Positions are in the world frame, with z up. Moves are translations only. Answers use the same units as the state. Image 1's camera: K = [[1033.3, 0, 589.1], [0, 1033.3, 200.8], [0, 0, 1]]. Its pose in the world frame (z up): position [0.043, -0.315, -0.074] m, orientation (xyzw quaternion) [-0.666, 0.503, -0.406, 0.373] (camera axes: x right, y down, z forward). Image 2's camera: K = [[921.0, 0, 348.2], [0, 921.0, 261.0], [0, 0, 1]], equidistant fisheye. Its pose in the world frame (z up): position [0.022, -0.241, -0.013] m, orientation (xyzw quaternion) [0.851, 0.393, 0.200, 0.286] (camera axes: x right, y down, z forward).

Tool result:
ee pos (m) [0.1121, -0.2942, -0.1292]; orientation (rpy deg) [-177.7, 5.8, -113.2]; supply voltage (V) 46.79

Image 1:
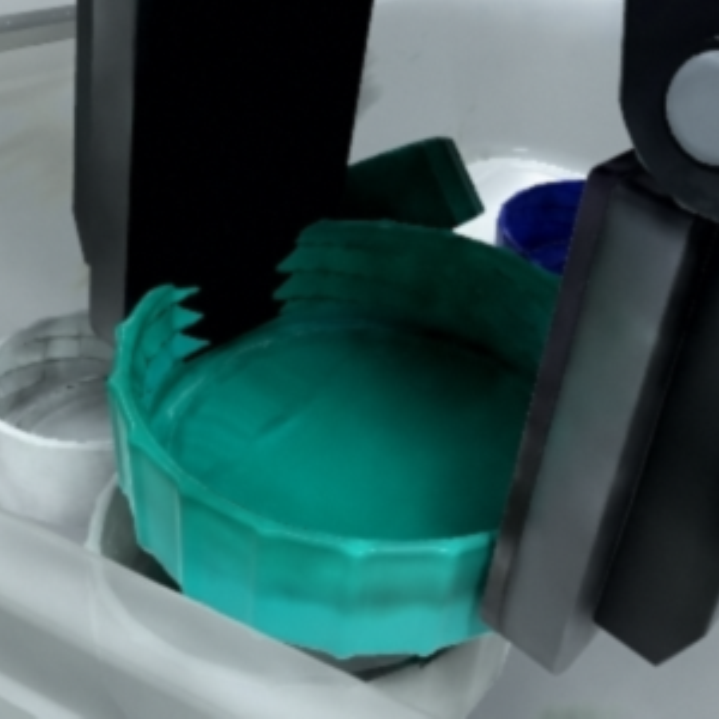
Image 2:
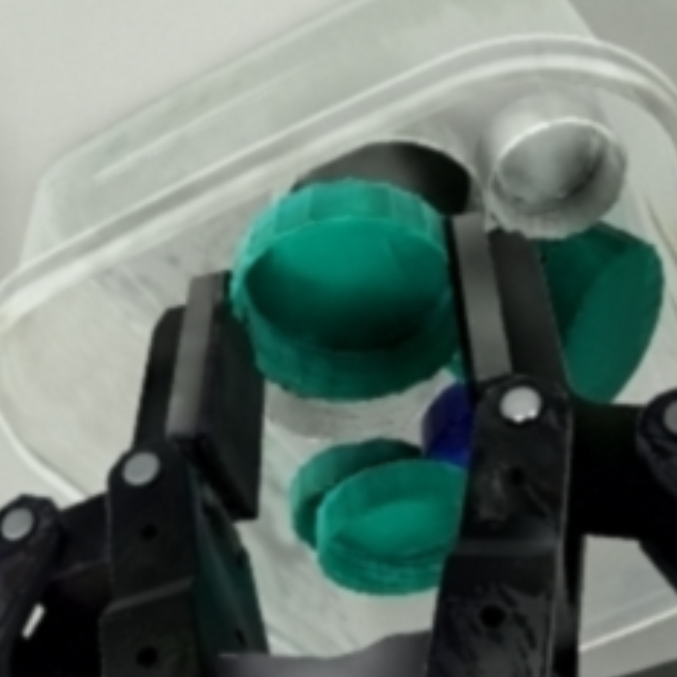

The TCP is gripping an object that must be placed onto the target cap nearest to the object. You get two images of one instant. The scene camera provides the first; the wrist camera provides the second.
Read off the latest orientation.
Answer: [-177.7, 5.8, -113.2]
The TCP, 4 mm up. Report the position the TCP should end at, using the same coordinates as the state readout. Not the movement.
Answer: [0.1121, -0.2942, -0.1252]
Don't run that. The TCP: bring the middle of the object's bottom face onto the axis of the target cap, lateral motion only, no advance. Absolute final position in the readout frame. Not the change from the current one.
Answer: [0.1166, -0.2884, -0.1292]
